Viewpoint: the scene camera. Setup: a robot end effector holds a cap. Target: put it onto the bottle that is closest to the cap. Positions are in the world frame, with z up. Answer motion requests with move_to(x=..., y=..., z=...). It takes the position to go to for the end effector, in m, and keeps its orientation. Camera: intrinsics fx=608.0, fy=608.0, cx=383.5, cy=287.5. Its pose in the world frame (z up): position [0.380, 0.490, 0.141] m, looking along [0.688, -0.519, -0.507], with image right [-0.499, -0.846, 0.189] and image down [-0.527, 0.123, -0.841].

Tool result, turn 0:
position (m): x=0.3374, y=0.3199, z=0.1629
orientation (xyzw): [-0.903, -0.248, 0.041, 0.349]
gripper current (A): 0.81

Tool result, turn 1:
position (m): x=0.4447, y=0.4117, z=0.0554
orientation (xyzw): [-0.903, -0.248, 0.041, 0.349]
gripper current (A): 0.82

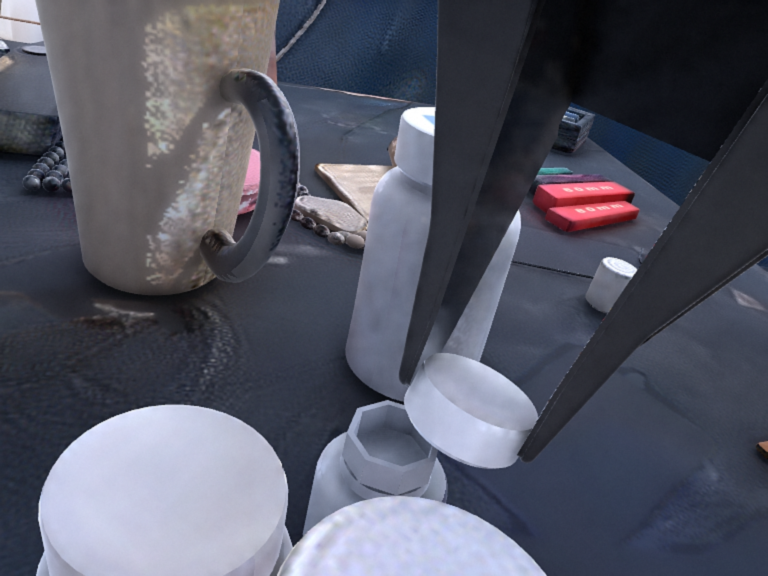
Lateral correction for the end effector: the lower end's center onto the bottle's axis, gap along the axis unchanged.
move_to(x=0.4547, y=0.4200, z=0.0554)
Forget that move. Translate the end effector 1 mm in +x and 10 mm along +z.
move_to(x=0.4457, y=0.4117, z=0.0654)
